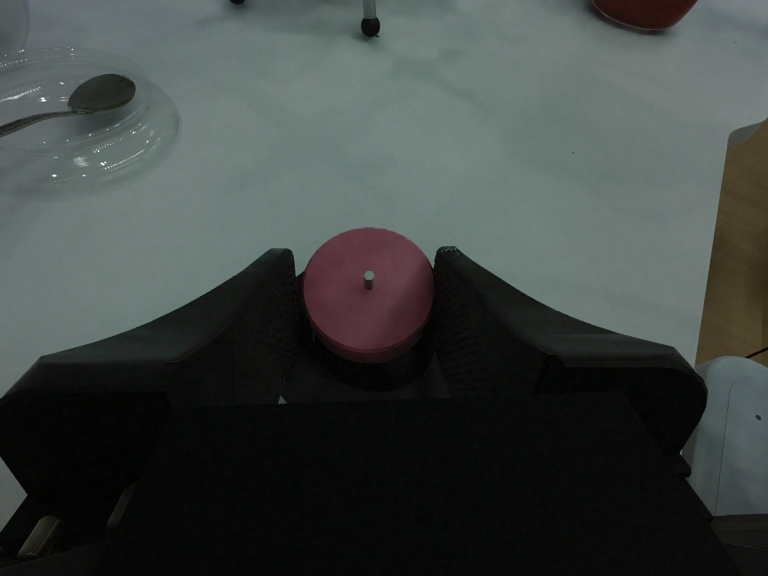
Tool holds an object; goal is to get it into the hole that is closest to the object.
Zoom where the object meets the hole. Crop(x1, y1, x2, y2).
crop(210, 190, 490, 470)
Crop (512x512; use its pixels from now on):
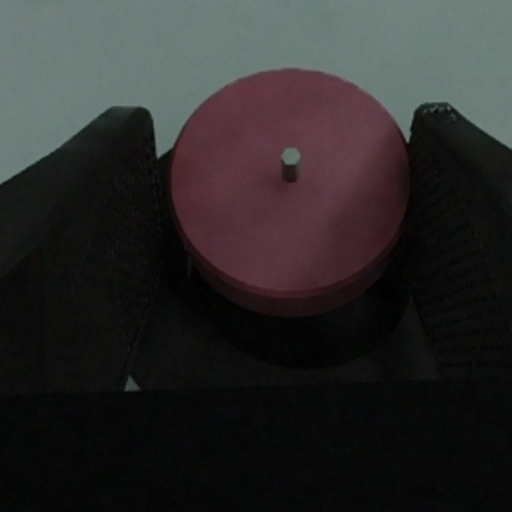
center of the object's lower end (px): (292, 206)
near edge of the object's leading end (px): (270, 316)
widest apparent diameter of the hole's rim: 226 px
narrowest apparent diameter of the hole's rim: 193 px
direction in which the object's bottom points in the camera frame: [-0.02, 0.38, 0.93]
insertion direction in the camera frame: [-0.14, 0.60, 0.79]
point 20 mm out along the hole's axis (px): (318, 191)
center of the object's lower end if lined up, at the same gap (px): (308, 233)
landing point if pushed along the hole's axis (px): (286, 236)
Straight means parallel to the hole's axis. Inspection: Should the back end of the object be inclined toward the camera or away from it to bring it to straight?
The back end should be inclined 16° away from the camera.
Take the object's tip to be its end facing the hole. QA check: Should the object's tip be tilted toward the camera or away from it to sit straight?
The tip should be tilted 16° toward the camera.
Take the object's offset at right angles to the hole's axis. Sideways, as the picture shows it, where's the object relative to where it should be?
Too far left
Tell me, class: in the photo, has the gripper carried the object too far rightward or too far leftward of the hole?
It has carried it too far leftward.
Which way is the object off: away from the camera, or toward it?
away
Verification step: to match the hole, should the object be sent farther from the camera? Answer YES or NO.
NO
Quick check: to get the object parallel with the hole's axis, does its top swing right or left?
right
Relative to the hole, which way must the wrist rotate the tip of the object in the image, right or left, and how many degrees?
Left, 4 degrees
